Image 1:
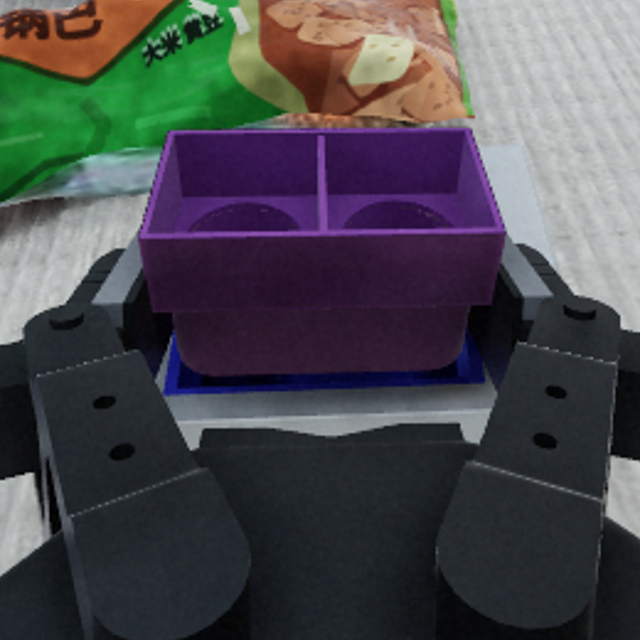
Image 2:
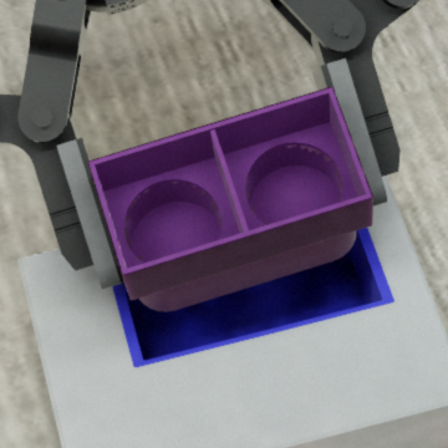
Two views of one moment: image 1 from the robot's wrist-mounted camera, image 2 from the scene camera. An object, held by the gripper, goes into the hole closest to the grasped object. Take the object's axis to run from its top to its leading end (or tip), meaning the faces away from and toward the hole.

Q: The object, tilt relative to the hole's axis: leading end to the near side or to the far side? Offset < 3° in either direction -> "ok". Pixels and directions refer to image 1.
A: near side

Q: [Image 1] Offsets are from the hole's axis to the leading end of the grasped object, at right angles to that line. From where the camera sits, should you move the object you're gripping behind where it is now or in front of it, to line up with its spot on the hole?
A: Behind

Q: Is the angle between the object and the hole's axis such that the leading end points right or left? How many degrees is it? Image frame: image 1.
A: left, 5°

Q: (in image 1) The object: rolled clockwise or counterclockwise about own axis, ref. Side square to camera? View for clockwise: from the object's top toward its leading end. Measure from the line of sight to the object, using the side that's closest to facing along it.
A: counterclockwise

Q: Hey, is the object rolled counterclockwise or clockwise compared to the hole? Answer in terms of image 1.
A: counterclockwise
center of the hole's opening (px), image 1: (323, 313)
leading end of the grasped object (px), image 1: (321, 316)
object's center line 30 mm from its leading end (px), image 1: (322, 212)
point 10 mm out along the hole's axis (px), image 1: (320, 290)
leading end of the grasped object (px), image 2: (238, 237)
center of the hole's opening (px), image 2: (247, 278)
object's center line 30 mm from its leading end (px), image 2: (231, 193)
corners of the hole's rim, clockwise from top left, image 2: (115, 257), (346, 200), (382, 300), (143, 361)
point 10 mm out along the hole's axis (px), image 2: (246, 258)
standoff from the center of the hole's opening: 10.4 mm
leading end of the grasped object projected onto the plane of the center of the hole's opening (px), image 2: (240, 258)
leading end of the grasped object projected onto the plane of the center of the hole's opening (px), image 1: (324, 339)
